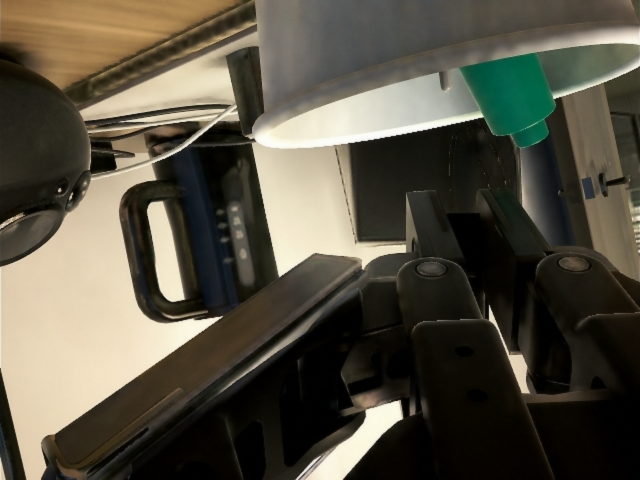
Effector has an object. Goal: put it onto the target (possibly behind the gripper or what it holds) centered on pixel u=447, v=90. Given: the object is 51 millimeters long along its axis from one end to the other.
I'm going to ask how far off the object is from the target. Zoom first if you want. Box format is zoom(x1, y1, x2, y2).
zoom(350, 50, 580, 280)
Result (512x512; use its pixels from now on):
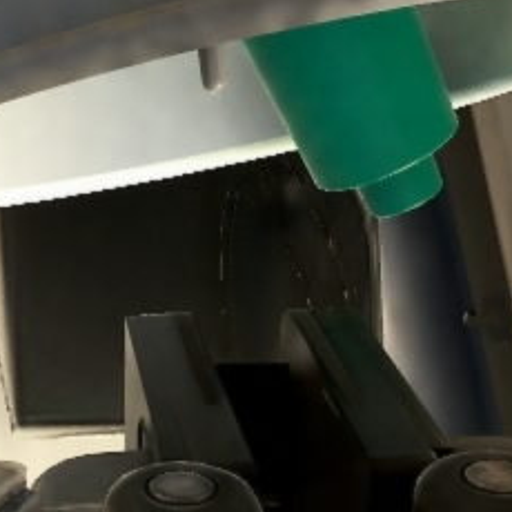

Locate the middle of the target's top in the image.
(216, 90)

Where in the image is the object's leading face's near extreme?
(235, 365)

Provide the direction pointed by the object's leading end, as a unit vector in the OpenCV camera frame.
[-0.04, -1.00, -0.05]

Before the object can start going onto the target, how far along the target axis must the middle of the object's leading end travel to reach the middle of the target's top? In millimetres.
28.0 mm

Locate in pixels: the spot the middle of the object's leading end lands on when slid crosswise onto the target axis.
(273, 355)

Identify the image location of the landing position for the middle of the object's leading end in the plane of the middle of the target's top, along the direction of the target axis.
(179, 99)

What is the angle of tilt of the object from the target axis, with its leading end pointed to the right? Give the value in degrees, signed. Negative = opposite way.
10.0

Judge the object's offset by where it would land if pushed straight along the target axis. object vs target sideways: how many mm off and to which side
3.9 mm, left

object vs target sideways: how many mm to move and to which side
3.9 mm, right
